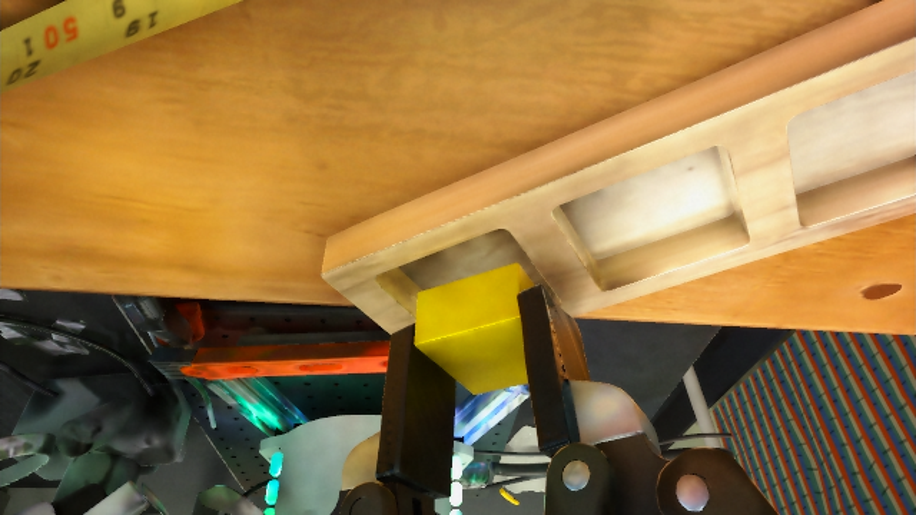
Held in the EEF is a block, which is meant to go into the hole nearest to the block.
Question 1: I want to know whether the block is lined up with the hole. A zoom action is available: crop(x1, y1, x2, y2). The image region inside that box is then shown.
crop(280, 105, 690, 515)
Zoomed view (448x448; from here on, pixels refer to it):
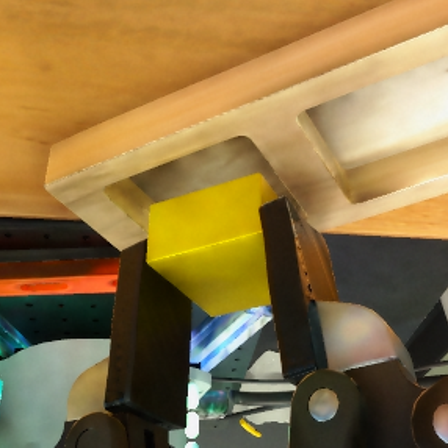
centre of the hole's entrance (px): (208, 204)
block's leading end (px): (233, 222)
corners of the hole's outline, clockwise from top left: (98, 188), (245, 132), (310, 218), (178, 258)
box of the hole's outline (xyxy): [98, 132, 310, 258]
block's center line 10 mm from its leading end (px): (234, 258)
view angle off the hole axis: 54 degrees
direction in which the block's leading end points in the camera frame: [0.00, -0.79, 0.61]
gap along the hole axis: 6 mm
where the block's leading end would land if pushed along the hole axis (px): (231, 201)
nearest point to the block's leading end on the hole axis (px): (208, 224)
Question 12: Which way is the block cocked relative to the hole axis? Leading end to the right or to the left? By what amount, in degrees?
1 degree right
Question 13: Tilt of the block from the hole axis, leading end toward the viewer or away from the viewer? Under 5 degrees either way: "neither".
neither
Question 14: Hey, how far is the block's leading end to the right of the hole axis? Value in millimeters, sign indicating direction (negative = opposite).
6
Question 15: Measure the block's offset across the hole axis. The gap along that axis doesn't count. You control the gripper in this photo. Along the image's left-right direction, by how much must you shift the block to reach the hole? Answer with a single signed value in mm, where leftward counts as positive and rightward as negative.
+6 mm
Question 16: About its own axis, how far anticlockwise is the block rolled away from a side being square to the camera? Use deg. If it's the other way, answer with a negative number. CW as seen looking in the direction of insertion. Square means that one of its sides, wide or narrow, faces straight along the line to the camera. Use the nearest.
24
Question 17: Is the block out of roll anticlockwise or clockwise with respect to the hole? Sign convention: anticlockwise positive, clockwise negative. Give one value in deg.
-1
